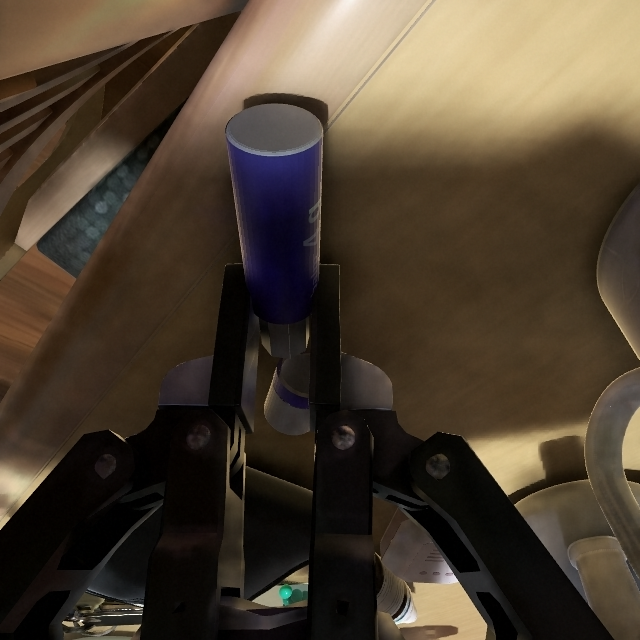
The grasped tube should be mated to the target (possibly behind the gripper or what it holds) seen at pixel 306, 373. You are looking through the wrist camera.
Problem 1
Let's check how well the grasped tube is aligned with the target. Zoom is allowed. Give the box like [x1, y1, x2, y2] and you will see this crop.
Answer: [130, 160, 420, 450]
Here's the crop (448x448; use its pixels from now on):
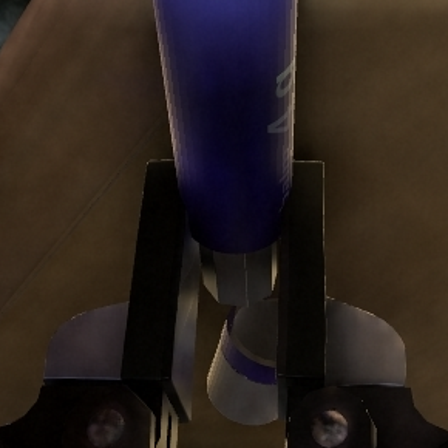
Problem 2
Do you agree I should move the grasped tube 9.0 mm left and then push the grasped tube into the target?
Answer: Not yet. That move goes the wrong way. Tilt the grasped tube's rear end 12° right and 11° to the far side, pivoting on its leading end. Move the grasped tube 9.0 mm right. Then guide it straight in.
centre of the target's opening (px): (271, 329)
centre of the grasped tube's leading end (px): (240, 277)
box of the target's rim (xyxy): [233, 300, 309, 361]
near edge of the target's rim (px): (262, 358)
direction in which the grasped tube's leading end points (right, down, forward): [-0.03, 0.63, 0.77]
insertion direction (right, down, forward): [-0.28, 0.70, 0.66]
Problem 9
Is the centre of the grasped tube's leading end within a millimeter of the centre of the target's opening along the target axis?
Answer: no
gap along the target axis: 10.1 mm
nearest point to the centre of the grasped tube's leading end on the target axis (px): (286, 295)
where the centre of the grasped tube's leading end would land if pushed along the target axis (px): (228, 313)
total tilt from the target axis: 16°
